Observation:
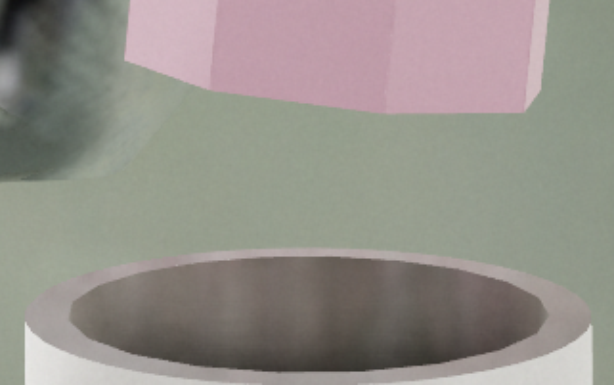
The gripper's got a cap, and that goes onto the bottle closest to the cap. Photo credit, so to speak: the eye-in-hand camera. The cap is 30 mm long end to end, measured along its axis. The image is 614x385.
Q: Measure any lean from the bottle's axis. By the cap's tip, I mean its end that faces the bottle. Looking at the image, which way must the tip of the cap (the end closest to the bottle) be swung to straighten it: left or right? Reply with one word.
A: right
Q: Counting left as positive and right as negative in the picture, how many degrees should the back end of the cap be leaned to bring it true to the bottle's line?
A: 6°
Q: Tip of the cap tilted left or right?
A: Left
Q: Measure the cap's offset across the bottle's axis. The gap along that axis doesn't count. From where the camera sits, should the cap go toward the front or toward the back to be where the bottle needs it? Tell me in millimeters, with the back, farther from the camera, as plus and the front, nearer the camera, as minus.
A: +4.3 mm
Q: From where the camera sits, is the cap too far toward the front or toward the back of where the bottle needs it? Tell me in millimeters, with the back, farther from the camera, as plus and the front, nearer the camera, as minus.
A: -4.3 mm
